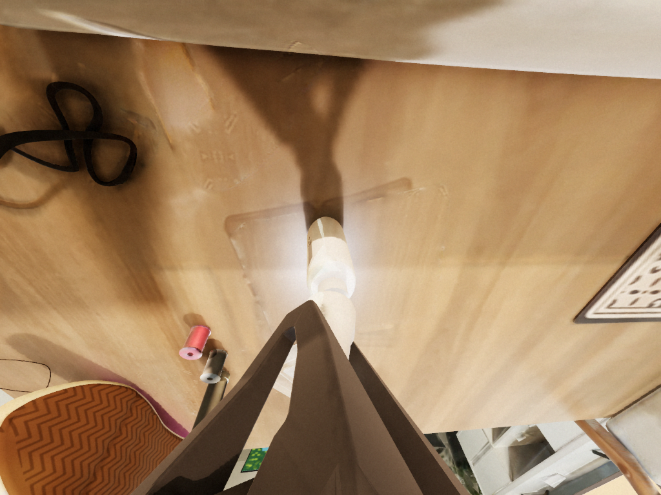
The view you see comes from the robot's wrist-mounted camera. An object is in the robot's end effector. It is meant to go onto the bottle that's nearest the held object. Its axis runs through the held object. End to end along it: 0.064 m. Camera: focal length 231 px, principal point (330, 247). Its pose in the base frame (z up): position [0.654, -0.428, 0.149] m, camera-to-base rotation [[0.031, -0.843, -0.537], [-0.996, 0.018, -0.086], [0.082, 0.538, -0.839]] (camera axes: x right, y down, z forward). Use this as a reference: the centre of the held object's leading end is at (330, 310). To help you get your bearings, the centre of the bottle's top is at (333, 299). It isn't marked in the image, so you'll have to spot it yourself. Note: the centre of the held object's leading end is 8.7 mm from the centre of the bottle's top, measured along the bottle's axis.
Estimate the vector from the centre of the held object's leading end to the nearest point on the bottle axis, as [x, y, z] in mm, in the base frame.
[-1.8, -2.5, 0.0]
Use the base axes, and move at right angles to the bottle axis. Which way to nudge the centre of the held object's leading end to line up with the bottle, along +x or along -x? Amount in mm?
-x, 1.8 mm
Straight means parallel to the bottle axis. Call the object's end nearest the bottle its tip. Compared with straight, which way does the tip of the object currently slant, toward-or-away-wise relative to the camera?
Away from the camera
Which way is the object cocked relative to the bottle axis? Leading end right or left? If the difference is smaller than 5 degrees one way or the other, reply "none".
Right
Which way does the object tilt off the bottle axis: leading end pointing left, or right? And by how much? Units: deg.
Right, 10 degrees
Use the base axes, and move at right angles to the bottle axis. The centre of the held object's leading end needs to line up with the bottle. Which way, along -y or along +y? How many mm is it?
-y, 2.5 mm
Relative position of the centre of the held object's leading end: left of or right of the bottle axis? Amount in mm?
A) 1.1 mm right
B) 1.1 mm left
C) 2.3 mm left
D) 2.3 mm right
C
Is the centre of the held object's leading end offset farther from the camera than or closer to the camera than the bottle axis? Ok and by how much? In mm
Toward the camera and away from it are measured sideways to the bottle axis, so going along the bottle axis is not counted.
Closer, 2.1 mm
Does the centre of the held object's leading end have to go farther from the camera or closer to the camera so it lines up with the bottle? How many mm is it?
Farther, 2.1 mm
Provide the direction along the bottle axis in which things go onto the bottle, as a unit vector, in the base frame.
[0.00, 0.00, -1.00]
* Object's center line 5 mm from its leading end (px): (328, 318)
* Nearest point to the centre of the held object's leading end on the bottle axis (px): (335, 312)
